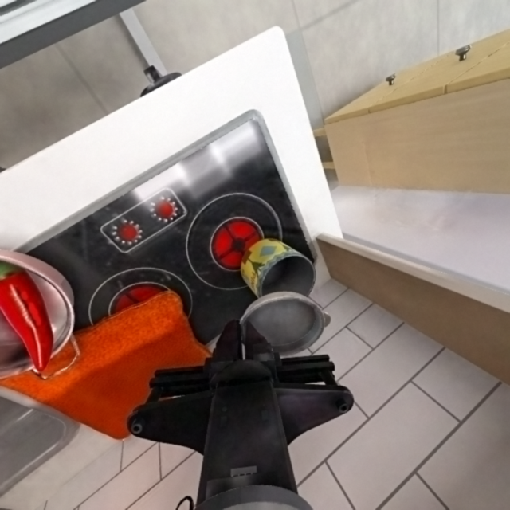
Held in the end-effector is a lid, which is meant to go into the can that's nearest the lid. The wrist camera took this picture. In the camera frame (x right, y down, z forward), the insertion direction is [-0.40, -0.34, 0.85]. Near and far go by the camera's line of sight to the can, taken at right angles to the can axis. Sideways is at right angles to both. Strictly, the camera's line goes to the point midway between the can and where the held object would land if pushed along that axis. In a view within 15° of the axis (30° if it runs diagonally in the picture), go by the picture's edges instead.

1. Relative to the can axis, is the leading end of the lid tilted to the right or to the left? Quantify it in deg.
20° right

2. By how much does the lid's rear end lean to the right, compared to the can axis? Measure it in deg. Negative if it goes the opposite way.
-20

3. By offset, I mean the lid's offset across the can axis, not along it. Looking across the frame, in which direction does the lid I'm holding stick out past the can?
To the left.

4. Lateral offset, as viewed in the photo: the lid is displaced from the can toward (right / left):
Left

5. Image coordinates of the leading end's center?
(279, 320)

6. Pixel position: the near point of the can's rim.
(272, 266)

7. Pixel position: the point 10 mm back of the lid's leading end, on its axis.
(282, 330)

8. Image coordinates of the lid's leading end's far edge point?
(298, 338)

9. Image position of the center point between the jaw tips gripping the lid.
(242, 333)

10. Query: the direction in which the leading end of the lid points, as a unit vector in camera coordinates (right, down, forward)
[-0.08, -0.51, 0.86]

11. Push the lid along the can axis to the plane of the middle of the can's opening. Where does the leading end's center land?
(259, 295)
